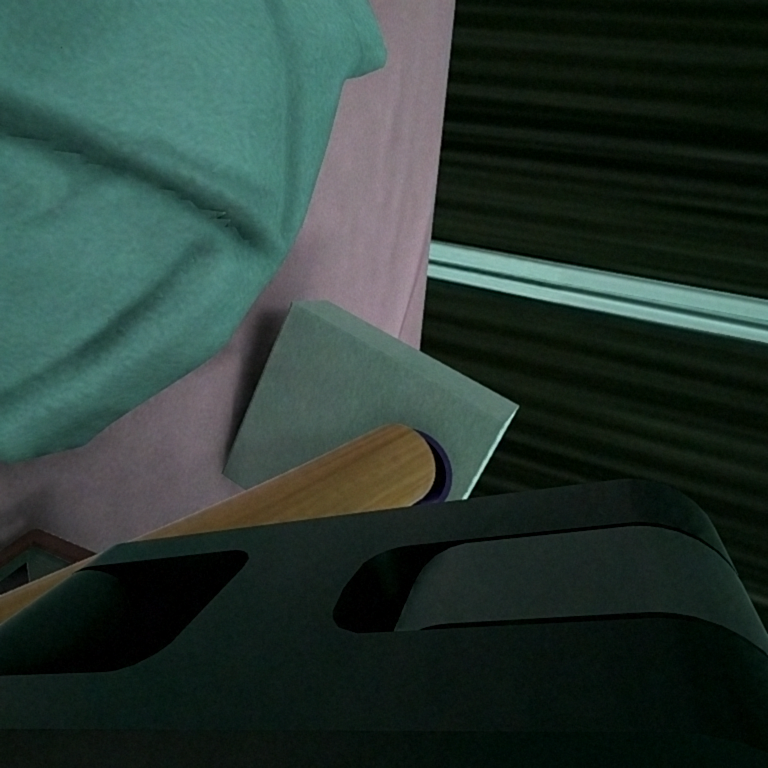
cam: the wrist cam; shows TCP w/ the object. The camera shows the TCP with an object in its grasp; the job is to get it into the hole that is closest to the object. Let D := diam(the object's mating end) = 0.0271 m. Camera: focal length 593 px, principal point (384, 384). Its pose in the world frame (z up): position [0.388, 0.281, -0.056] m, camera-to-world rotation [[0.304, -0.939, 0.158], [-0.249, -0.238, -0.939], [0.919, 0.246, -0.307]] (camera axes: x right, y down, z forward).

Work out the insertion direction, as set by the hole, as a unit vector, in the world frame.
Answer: [0.39, -0.92, 0.00]
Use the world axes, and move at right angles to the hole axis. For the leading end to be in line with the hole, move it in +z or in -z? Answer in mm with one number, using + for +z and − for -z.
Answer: -0.5
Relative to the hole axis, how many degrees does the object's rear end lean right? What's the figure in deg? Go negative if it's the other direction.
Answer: -11
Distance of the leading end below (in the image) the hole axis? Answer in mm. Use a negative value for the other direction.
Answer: -8.1
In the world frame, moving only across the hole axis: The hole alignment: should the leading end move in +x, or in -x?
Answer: -x
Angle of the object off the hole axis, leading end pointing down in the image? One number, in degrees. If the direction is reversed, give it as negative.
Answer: -3
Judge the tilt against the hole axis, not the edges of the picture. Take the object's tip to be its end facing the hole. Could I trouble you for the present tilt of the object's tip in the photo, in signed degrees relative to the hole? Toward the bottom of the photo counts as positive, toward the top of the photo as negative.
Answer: -3°
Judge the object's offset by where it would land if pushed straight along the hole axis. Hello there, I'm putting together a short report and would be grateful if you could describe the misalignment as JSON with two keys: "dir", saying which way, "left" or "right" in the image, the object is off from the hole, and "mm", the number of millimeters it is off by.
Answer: {"dir": "right", "mm": 2.2}
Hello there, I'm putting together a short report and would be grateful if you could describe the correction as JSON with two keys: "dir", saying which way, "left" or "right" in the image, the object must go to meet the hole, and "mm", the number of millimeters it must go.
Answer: {"dir": "left", "mm": 2.2}
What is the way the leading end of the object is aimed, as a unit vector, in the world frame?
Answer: [0.46, -0.87, 0.18]
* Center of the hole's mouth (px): (407, 472)
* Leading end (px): (400, 461)
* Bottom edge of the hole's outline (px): (407, 510)
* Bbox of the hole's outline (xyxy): [371, 434, 445, 510]
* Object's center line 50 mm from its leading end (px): (306, 516)
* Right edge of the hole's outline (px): (446, 476)
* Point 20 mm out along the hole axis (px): (388, 489)
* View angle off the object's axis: 35 degrees
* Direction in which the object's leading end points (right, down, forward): [0.52, -0.18, 0.84]
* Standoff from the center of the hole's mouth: 14.2 mm
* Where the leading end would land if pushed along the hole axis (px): (413, 451)
